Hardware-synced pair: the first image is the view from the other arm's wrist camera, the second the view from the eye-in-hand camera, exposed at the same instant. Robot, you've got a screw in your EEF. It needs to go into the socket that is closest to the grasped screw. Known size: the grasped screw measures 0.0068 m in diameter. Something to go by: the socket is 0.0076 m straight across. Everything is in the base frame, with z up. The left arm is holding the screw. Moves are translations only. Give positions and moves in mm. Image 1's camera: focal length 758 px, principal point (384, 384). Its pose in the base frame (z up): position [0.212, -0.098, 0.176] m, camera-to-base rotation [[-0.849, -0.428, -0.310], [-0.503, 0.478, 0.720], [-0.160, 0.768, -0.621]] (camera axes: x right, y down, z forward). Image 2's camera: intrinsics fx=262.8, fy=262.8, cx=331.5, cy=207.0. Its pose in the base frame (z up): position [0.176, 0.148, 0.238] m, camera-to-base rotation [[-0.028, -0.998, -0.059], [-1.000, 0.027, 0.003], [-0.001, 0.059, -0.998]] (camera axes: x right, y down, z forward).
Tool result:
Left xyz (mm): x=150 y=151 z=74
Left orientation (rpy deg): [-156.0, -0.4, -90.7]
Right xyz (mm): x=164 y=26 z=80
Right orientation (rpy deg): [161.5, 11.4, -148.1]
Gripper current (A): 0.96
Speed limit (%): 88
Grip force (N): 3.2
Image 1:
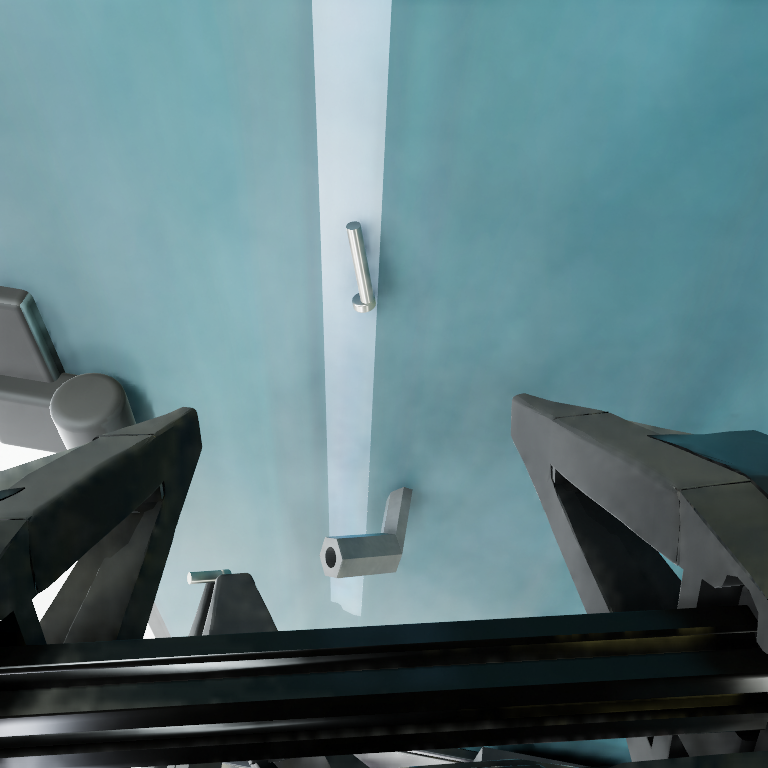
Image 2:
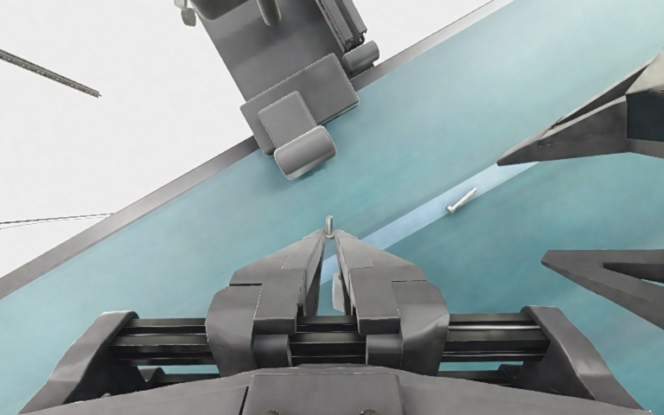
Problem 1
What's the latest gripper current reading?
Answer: 0.96 A
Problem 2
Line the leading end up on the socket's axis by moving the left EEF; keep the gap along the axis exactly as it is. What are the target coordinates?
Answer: x=151 y=141 z=72
